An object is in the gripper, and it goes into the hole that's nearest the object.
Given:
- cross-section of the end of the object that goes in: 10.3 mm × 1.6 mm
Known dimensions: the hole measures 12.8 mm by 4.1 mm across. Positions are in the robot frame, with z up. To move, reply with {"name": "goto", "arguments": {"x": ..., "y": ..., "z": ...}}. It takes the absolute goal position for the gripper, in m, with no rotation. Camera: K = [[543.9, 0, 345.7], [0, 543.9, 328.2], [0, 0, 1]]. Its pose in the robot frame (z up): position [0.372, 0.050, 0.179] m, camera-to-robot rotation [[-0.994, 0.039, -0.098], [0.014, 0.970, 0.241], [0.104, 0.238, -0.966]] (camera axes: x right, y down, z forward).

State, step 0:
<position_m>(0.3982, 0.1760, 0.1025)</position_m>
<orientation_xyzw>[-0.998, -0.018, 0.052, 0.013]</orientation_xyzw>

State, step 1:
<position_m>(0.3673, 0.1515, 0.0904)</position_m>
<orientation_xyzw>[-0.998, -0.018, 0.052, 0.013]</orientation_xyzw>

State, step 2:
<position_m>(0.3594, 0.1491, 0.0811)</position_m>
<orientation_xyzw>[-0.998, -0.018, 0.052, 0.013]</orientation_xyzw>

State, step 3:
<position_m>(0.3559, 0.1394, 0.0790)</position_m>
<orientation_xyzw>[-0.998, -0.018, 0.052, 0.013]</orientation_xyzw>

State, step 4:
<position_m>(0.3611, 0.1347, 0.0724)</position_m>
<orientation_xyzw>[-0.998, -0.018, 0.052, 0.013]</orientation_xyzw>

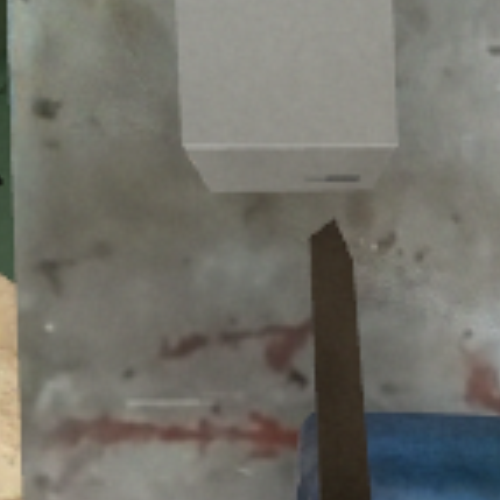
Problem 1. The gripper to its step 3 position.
{"name": "goto", "arguments": {"x": 0.3559, "y": 0.1394, "z": 0.0790}}
